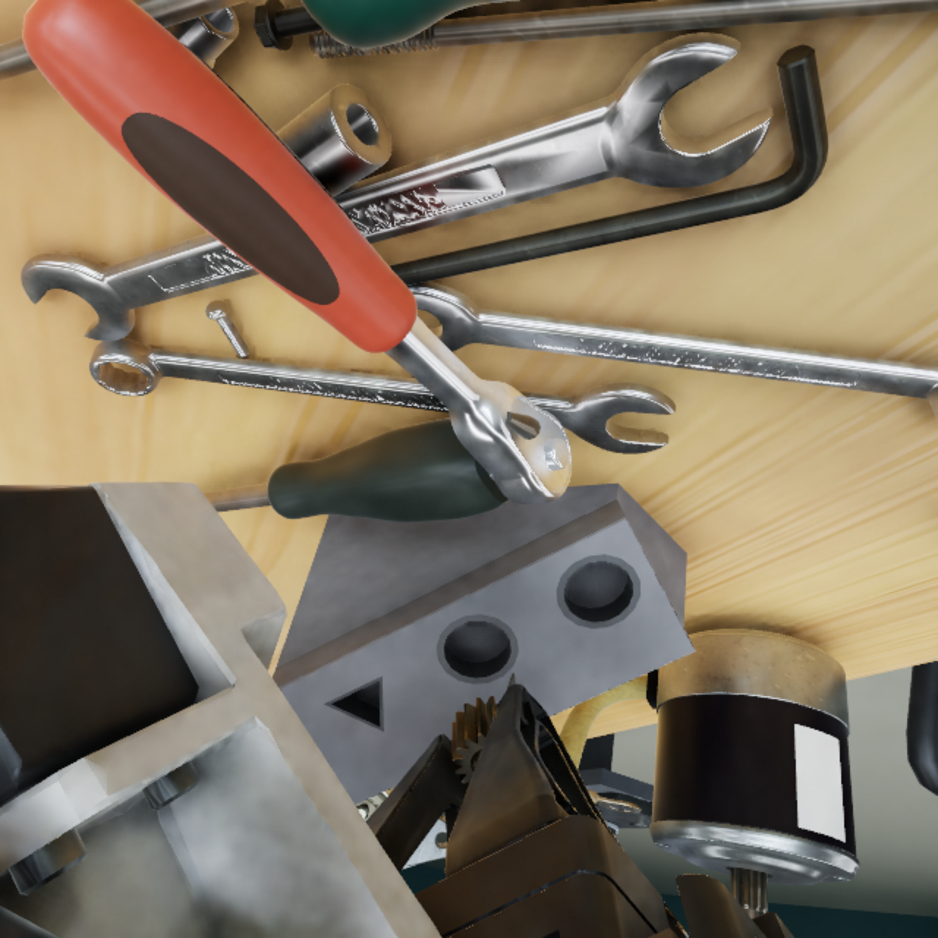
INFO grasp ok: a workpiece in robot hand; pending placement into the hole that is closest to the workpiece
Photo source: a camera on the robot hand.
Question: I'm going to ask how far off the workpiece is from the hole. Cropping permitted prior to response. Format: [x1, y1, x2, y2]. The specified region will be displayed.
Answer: [400, 570, 630, 800]
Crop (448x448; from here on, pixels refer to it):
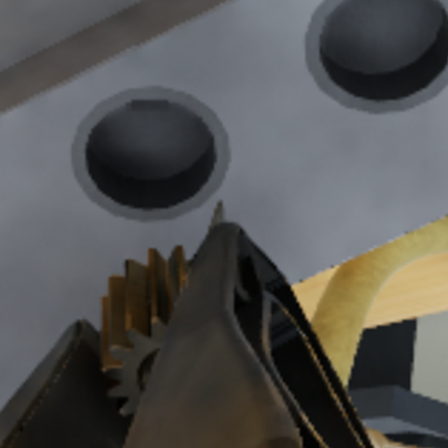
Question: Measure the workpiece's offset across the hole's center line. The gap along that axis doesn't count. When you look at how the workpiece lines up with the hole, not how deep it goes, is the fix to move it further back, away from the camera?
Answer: Yes
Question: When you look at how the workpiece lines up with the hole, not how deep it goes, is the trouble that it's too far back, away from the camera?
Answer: No
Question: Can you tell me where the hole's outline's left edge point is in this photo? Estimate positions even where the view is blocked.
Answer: [84, 159]
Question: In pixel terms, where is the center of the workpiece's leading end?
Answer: [172, 301]
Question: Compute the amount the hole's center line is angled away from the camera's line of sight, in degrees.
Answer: 35°
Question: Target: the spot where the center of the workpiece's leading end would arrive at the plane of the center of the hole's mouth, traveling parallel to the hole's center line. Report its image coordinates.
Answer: [162, 139]
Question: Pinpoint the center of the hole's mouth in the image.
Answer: [150, 155]
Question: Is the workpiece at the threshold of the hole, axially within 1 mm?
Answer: No
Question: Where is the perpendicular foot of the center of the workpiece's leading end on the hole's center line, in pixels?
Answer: [158, 319]
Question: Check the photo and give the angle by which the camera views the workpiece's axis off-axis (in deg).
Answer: 42°
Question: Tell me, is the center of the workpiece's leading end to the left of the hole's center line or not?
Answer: No
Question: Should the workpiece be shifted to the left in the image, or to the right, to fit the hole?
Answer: It should be shifted to the left.
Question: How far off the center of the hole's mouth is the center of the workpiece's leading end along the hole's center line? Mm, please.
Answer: 36 mm
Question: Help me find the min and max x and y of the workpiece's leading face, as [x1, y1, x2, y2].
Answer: [101, 244, 242, 356]
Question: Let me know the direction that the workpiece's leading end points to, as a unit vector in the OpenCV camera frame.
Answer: [-0.03, -0.38, 0.93]
